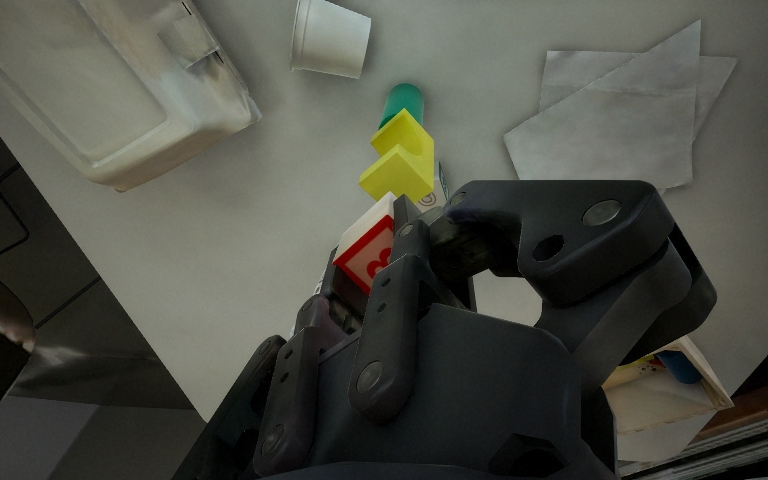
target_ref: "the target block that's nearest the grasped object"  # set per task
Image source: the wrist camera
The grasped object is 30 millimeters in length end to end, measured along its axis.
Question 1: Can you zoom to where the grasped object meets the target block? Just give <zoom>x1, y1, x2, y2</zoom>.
<zoom>280, 100, 510, 330</zoom>
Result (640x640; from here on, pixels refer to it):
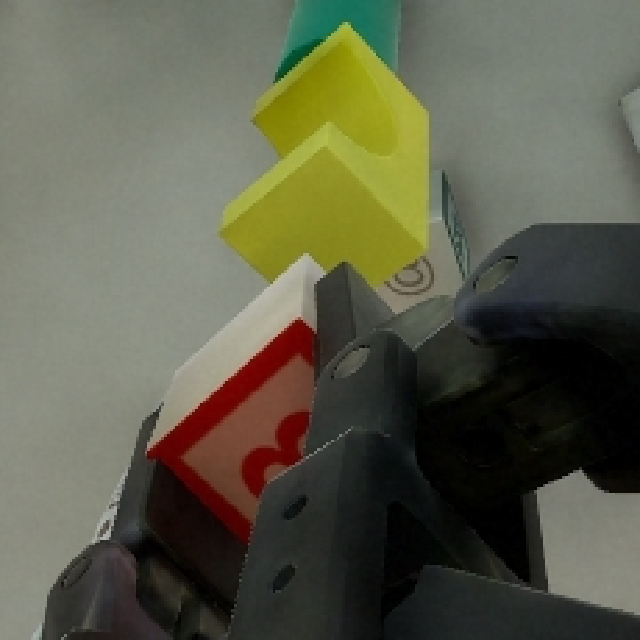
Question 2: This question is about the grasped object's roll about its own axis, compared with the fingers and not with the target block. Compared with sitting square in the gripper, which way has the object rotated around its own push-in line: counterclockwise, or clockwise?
It has rotated counterclockwise, by 3 degrees.
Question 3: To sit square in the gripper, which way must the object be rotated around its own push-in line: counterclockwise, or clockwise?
It must be rotated clockwise, by 3 degrees.
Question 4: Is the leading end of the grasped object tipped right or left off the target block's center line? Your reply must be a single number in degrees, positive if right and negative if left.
-1
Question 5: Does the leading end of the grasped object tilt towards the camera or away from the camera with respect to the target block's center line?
away
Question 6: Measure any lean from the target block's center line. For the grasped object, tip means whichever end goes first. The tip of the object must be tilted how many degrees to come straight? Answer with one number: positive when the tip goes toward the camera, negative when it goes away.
+16°
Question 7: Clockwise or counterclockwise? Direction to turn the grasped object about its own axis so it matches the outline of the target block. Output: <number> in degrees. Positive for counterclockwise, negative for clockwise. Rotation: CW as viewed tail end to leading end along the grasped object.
-1
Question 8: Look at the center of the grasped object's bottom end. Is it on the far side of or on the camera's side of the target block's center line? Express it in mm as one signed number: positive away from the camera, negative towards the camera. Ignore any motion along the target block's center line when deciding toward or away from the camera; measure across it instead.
+2.0
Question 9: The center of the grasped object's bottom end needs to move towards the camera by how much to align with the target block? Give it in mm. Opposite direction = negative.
+2.0
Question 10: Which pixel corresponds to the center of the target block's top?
(321, 242)
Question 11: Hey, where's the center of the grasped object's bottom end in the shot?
(303, 377)
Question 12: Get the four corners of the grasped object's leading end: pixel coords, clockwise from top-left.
(173, 372), (306, 250), (434, 381), (300, 492)
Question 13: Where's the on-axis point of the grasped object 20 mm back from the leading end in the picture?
(298, 430)
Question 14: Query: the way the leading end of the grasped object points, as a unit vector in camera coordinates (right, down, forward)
[0.04, -0.40, 0.92]
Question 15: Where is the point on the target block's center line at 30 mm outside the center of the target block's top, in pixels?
(307, 335)
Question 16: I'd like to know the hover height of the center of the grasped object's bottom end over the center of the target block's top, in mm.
38.9 mm
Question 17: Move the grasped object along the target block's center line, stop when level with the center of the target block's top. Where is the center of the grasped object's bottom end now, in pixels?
(321, 251)
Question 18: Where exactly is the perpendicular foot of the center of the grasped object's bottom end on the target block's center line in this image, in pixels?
(302, 367)
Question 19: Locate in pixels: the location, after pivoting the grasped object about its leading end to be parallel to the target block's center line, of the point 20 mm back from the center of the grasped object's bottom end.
(290, 459)
